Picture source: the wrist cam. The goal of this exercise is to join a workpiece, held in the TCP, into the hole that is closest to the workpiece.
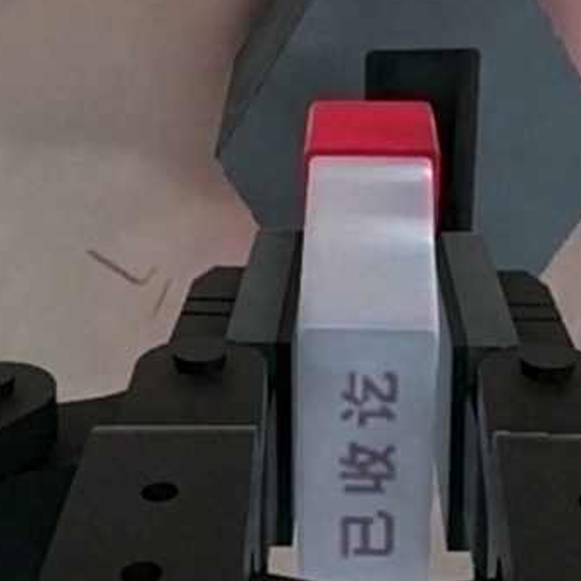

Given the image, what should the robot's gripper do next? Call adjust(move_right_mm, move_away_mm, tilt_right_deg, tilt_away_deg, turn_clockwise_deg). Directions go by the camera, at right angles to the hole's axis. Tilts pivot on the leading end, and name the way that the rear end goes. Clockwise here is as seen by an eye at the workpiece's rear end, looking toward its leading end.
adjust(9.2, 1.4, 1, 4, -1)

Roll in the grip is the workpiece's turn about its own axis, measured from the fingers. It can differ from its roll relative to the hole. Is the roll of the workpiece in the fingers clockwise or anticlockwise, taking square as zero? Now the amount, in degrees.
1° clockwise
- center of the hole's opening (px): [419, 160]
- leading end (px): [367, 222]
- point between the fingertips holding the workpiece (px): [369, 326]
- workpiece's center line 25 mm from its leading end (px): [368, 299]
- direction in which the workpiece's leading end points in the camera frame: [0.05, -0.28, 0.96]
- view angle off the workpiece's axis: 23°
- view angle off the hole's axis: 24°
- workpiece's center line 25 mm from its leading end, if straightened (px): [374, 310]
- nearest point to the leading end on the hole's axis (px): [430, 223]
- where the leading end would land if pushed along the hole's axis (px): [363, 159]
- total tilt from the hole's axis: 4°
